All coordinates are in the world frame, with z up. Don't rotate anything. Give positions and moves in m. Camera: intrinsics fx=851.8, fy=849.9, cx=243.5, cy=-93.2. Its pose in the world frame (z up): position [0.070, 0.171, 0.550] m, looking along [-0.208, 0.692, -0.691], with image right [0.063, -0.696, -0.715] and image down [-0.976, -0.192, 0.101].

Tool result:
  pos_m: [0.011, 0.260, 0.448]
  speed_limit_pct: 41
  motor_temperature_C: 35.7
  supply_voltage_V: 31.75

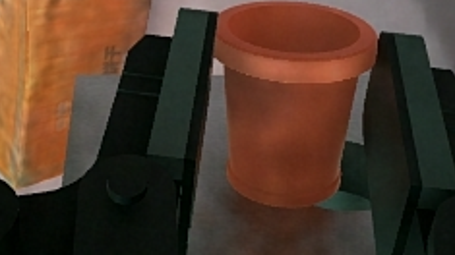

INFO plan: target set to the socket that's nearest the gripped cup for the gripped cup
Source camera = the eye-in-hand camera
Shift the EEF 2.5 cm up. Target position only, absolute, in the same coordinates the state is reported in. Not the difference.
[0.011, 0.260, 0.473]

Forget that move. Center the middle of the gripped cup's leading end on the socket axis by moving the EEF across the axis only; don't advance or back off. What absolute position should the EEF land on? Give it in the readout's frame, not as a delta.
[0.011, 0.257, 0.436]
